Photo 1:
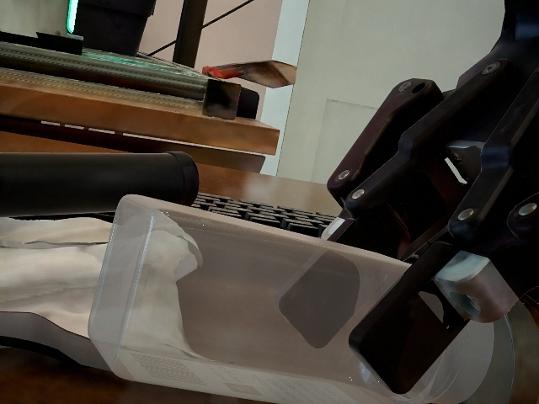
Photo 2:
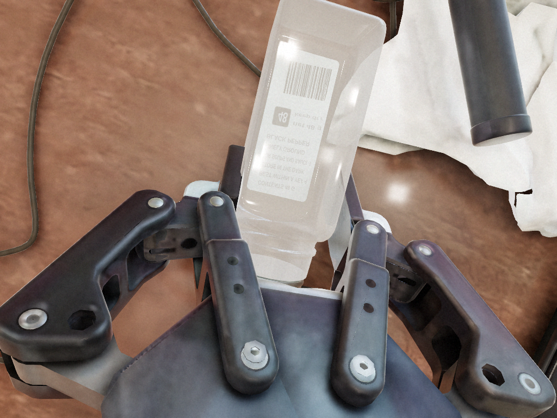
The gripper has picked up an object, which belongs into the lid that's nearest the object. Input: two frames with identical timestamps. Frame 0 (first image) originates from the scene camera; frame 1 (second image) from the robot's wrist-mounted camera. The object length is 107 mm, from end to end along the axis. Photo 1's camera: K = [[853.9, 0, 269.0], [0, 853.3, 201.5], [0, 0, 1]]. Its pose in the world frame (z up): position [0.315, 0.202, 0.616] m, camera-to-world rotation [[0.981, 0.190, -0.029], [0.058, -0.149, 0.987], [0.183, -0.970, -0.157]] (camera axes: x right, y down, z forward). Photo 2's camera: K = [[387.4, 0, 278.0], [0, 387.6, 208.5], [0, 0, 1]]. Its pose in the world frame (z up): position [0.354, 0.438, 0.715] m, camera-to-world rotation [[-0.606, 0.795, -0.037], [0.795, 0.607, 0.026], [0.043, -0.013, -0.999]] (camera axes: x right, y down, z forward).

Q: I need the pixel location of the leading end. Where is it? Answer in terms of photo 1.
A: [454, 344]
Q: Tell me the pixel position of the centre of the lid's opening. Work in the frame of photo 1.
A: [467, 361]
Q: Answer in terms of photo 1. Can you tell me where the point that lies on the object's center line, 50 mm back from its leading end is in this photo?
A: [310, 316]
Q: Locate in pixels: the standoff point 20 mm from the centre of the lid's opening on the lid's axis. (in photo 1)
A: [410, 358]
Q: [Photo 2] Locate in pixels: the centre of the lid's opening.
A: [255, 268]
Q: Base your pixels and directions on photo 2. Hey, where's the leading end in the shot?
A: [266, 266]
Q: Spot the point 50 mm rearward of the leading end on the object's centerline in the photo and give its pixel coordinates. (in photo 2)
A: [293, 155]
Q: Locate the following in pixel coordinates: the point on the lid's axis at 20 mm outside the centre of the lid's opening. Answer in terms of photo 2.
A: [265, 225]
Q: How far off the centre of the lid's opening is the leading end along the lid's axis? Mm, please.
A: 2.5 mm
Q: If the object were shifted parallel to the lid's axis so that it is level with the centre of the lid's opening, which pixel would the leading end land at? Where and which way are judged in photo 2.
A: [265, 272]
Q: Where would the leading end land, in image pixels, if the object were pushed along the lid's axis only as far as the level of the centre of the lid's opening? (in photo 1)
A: [461, 345]
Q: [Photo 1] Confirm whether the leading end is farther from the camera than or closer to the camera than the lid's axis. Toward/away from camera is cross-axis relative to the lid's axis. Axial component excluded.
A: farther
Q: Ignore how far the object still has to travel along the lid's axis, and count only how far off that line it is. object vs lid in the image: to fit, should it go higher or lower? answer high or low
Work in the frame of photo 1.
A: low
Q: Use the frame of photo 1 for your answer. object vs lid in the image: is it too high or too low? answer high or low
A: high
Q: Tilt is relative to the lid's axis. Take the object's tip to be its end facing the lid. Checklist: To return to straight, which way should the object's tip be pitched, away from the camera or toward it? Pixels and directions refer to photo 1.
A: The tip should be pitched 3° toward the camera.
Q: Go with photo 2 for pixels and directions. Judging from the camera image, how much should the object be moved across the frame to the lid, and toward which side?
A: 4.8 mm toward the left
